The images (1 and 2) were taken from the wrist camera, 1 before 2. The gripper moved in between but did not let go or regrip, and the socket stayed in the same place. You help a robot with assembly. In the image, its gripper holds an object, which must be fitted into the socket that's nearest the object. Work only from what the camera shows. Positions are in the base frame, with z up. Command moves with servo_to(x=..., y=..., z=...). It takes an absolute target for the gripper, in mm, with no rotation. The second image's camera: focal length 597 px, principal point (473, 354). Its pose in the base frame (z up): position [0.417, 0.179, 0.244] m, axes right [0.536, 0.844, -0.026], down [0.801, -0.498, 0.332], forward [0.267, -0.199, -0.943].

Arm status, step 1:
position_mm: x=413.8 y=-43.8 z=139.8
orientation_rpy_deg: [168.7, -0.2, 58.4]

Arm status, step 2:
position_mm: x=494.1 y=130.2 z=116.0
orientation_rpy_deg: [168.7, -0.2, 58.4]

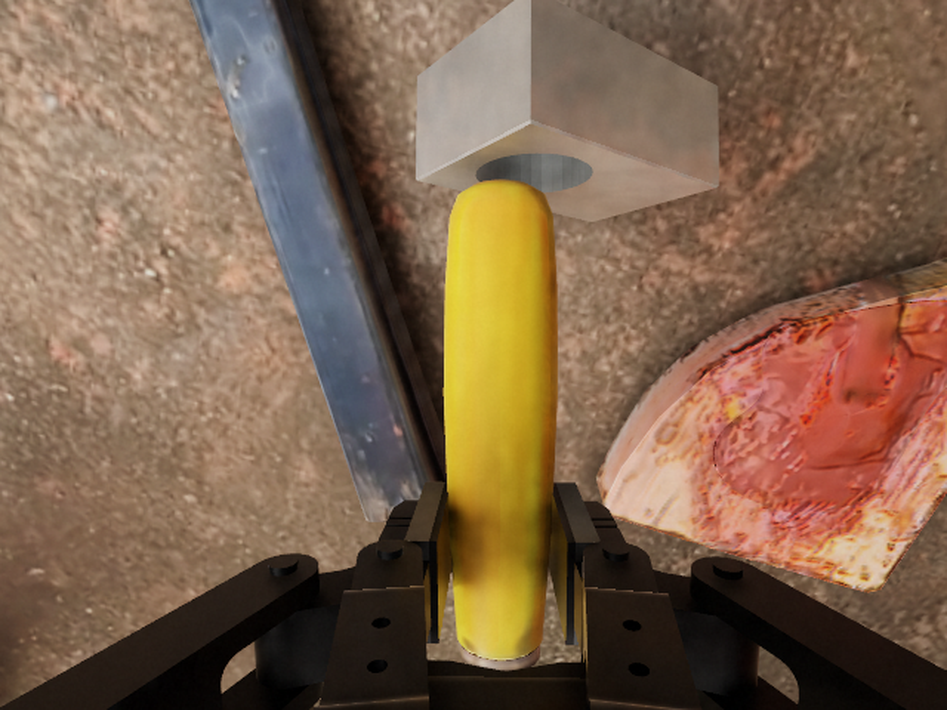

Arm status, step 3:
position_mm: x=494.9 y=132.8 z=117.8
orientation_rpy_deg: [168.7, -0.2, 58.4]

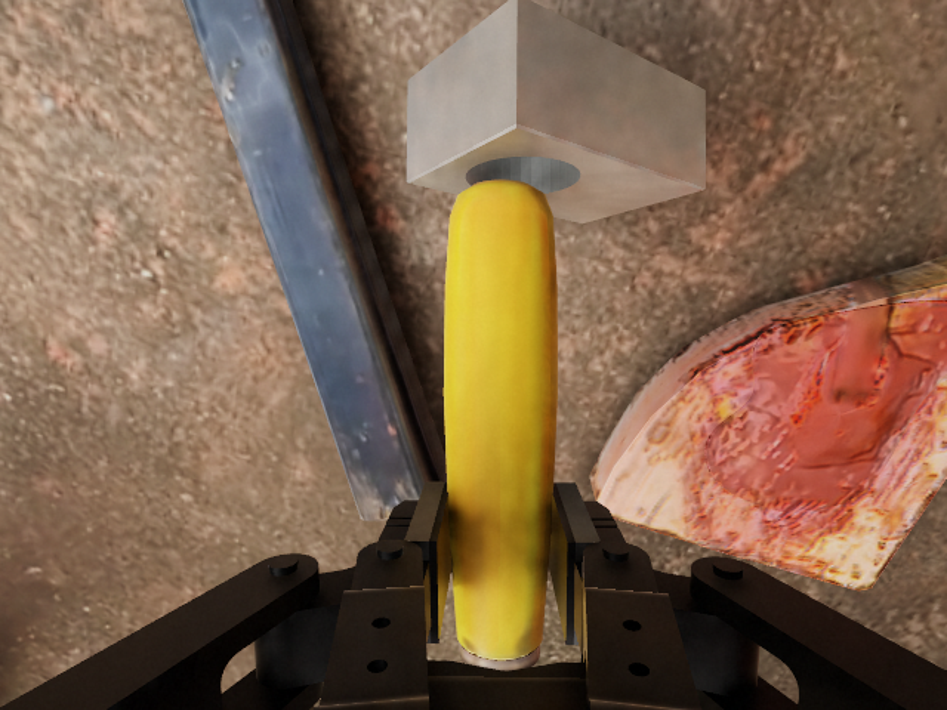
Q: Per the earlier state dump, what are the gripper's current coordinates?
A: x=494.9 y=132.8 z=117.8
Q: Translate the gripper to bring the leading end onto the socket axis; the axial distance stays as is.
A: servo_to(x=499.3, y=136.3, z=113.1)
